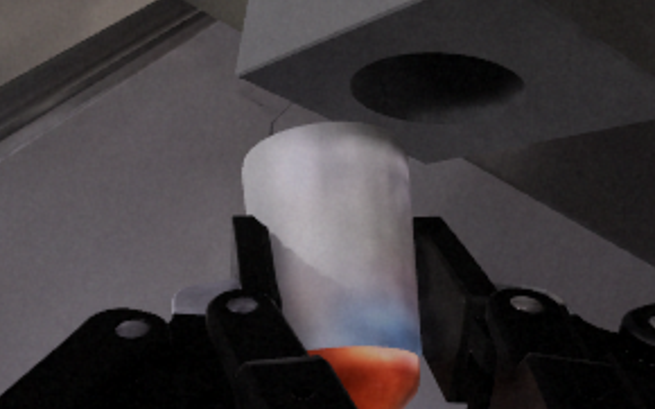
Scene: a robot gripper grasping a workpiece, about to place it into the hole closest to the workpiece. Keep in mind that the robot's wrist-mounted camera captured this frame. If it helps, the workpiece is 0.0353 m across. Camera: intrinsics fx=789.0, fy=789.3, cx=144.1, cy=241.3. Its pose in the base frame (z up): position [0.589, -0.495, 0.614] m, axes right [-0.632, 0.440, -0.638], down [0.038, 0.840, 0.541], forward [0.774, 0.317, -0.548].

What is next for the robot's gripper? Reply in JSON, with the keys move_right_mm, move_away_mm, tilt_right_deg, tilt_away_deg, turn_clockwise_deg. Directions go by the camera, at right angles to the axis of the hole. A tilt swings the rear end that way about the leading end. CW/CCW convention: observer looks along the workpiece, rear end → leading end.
{"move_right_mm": 21.5, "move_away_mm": 0.2, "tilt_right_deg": -13, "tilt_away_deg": 7, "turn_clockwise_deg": 0}
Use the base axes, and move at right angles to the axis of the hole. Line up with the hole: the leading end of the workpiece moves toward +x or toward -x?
-x
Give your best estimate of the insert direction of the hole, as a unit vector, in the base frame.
[0.00, -0.66, -0.75]
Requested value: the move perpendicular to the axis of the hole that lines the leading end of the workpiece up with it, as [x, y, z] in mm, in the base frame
[-17.1, 9.7, -8.6]
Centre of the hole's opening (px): (434, 91)
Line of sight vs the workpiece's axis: 64°
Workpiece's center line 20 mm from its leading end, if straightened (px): (309, 247)
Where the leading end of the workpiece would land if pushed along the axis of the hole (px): (333, 83)
